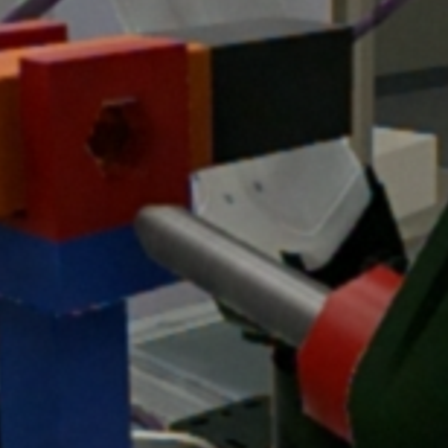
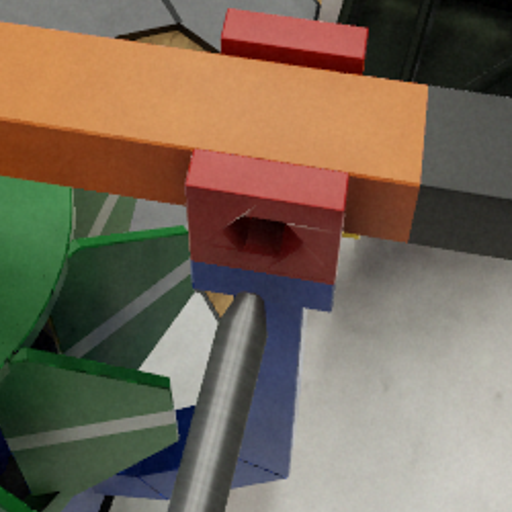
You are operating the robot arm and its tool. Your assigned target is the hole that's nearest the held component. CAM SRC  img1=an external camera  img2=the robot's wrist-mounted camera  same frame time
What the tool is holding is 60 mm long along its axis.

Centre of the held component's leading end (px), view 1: (145, 220)
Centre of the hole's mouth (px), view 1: (124, 139)
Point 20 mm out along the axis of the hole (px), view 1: (261, 171)
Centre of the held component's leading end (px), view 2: (251, 295)
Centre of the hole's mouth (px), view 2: (262, 237)
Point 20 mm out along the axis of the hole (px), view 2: (229, 413)
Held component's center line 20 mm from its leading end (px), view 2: (204, 477)
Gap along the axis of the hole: 3.7 mm
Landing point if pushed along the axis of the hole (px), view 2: (256, 266)
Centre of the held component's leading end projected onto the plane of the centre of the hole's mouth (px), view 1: (122, 213)
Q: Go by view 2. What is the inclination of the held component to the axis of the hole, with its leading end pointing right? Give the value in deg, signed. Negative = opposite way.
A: +4
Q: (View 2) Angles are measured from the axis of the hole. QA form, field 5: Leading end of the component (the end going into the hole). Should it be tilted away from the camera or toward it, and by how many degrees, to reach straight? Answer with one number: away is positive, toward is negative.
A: 9°
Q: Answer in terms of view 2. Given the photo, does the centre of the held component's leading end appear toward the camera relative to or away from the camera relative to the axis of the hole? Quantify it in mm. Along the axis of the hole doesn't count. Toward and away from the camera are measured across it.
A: Away, 7.8 mm
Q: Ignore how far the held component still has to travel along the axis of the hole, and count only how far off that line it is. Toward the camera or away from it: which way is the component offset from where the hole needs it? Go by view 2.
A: Away
